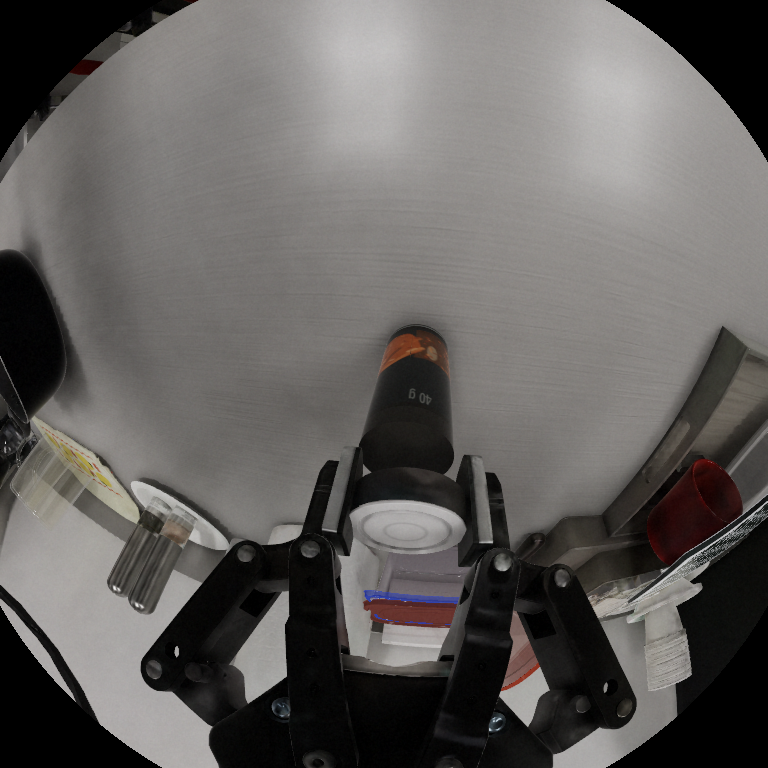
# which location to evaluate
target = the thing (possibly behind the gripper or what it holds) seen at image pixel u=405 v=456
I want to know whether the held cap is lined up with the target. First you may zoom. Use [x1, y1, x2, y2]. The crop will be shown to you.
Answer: [320, 330, 520, 530]
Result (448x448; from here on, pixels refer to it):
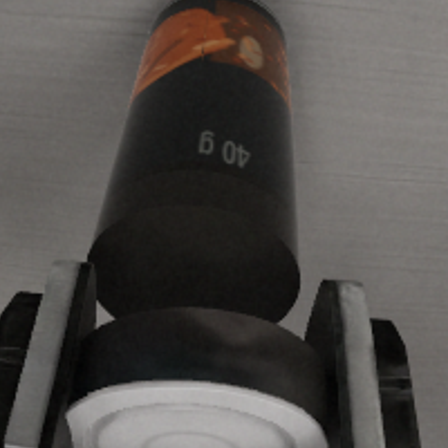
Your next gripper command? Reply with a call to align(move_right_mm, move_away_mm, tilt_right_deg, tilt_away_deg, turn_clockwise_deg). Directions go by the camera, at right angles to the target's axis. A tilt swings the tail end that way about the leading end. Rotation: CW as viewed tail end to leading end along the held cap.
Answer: align(-2.9, 3.8, -1, -1, 0)
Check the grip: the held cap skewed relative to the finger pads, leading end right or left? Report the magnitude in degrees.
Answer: 1° right
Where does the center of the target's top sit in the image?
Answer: [192, 284]
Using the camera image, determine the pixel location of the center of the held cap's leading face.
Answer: [198, 383]
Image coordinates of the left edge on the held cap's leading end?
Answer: [72, 369]
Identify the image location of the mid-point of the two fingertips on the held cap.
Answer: [203, 294]
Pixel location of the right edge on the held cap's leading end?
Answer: [323, 391]
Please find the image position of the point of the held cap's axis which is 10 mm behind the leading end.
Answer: [193, 438]
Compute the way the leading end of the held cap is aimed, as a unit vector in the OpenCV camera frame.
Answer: [0.12, -0.60, 0.79]
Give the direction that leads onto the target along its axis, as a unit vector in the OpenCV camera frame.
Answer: [0.14, -0.59, 0.80]
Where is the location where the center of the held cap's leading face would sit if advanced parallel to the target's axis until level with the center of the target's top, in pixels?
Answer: [209, 272]
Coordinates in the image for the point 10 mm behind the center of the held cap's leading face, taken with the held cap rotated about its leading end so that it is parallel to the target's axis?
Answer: [192, 437]
